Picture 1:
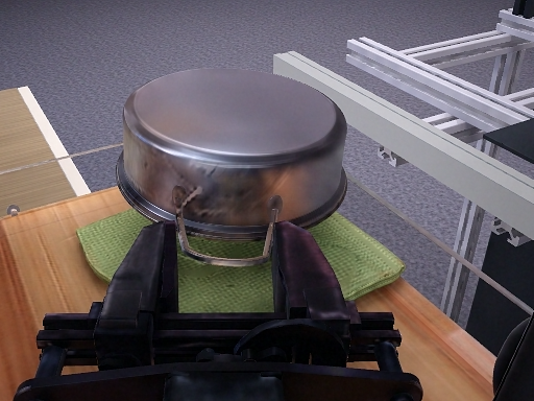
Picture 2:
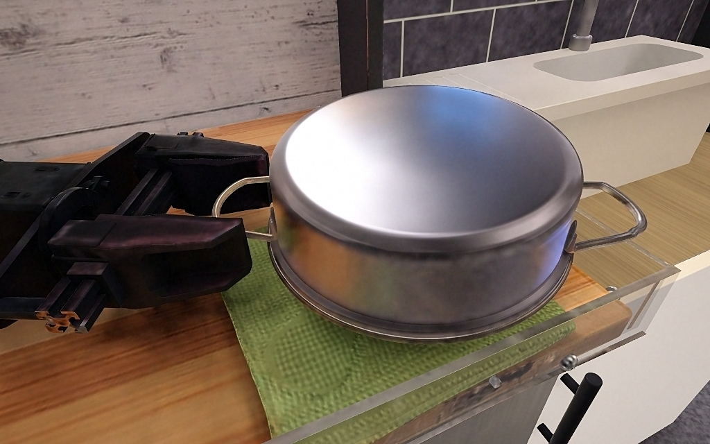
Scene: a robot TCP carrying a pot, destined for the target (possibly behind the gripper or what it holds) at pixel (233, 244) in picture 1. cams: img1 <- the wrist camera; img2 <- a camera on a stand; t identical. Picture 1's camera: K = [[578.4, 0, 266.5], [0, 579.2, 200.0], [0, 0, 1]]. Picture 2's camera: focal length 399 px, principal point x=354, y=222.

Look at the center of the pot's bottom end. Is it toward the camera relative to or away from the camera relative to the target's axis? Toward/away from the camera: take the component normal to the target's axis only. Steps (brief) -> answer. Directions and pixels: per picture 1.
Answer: Picture 1: lower end at x=232, y=170, target at x=233, y=244
Picture 2: lower end at x=413, y=218, target at x=366, y=272
Let g be the gap along the axis, d the offset away from picture 1's camera, and s the offset to the right in picture 1
s ≈ 0.7 mm
In picture 1 it looks 30.8 mm out along the axis: 0.79 g + 0.61 d = 30.8
In picture 2 it looks 16.5 mm across the axis (right is positive): 1.0 d - 0.04 s = 16.5
Solving: g = 26.2 mm, d = 16.5 mm
Answer: away

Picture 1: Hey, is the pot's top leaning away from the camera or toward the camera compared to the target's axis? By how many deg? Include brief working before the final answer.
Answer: Lower end at x=232, y=170
20 mm back along its center line: x=235, y=128
If it were straight, that would be at x=230, y=127
The difference has a component of 0.3 px toward the camera
At about 1.1 px/mm, that's 0.3 / 1.1 = 0.3 mm
Its top leans asin(0.3 / 20) = 1° that way, so its lower end points away from the camera
Answer: toward, 1 degree

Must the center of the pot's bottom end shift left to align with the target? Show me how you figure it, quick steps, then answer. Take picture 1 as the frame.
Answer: Lower end at x=232, y=170, target at x=233, y=244
Gap along the axis ≈ 26.2 mm
Pushed straight on, it lands at x=234, y=221
Its miss has a component of 1.6 px right
Scale that way ≈ 2.3 px/mm
Offset = 1.6 / 2.3 = 0.7 mm
Answer: yes

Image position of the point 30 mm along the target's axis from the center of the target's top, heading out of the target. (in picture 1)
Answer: x=231, y=183

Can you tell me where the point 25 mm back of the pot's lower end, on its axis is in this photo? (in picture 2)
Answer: x=416, y=155

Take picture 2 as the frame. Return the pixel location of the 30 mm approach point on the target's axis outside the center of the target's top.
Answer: x=364, y=208

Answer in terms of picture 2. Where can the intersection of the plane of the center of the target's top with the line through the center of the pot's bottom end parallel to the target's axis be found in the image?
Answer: x=409, y=273
